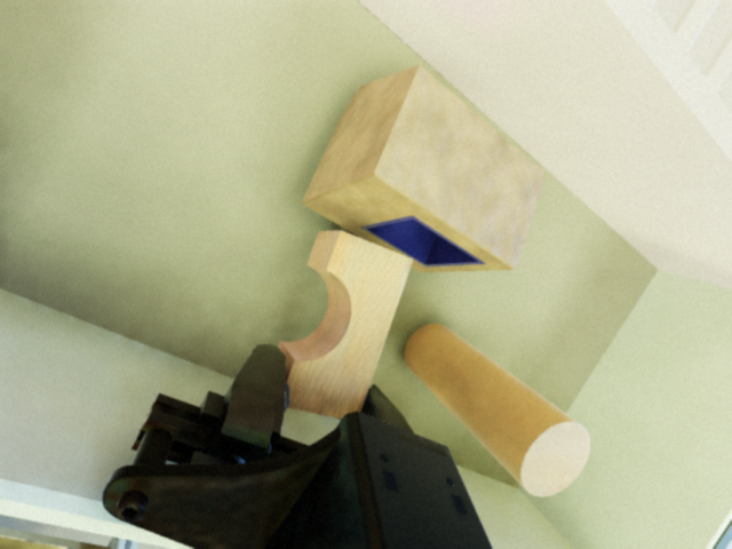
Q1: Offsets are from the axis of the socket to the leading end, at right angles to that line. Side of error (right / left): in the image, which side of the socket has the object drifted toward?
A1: Left
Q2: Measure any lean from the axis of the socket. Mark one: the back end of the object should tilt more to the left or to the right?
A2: left
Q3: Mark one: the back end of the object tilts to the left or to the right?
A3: right
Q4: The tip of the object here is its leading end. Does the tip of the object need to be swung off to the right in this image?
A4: Yes.
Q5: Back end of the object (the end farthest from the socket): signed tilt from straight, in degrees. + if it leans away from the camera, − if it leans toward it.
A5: 11°
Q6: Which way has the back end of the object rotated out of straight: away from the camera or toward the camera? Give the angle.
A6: Away from the camera, 11°
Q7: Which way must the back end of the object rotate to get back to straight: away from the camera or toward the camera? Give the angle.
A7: Toward the camera, 11°
